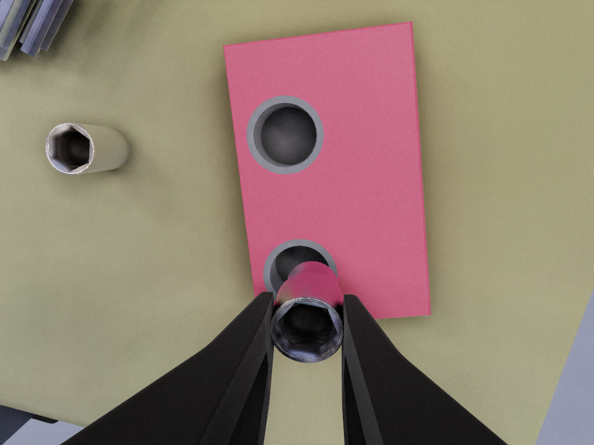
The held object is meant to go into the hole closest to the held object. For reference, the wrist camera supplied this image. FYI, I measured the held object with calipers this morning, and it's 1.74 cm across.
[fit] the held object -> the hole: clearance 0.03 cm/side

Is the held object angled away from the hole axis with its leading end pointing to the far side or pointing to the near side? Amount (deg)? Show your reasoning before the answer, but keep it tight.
Leading end at [312, 284]
20 mm back along its center line: [307, 320]
If it were straight, that would be at [309, 308]
The difference has a component of 12.3 px to the far side
At about 3.98 px/mm, that's 12.3 / 3.98 = 3.1 mm
Its back end leans asin(3.1 / 20) = 9° that way, so its leading end points to the near side
So: near side, 9°
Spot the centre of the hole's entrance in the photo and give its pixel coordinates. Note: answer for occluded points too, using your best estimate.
[300, 275]
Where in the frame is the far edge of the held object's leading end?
[308, 306]
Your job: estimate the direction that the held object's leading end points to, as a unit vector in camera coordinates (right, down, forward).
[0.09, -0.31, 0.95]
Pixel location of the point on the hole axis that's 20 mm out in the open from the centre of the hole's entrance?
[295, 296]
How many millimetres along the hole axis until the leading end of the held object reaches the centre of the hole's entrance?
8.2 mm
